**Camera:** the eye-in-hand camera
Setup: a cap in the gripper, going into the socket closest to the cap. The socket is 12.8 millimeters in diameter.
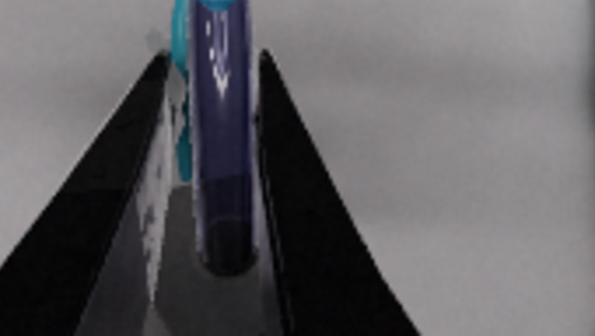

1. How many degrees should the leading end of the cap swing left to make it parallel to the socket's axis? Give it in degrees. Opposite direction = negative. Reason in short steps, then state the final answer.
Leading end at (227, 241)
50 mm back along its center line: (220, 16)
If it were straight, that would be at (224, 7)
The difference has a component of 4.1 px left
At about 5.6 px/mm, that's 4.1 / 5.6 = 0.7 mm
Its back end leans asin(0.7 / 50) = 1° that way, so its leading end points right
=> 1

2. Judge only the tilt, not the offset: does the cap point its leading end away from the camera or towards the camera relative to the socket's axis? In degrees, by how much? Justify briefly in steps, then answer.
Leading end at (227, 241)
50 mm back along its center line: (220, 16)
If it were straight, that would be at (224, 7)
The difference has a component of 8.3 px towards the camera
At about 2.84 px/mm, that's 8.3 / 2.84 = 2.9 mm
Its back end leans asin(2.9 / 50) = 3° that way, so its leading end points away from the camera
=> 3 degrees away
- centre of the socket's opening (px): (229, 246)
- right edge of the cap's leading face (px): (257, 238)
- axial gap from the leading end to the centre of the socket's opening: 4.1 mm
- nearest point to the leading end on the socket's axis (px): (229, 229)
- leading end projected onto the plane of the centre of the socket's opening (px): (227, 258)
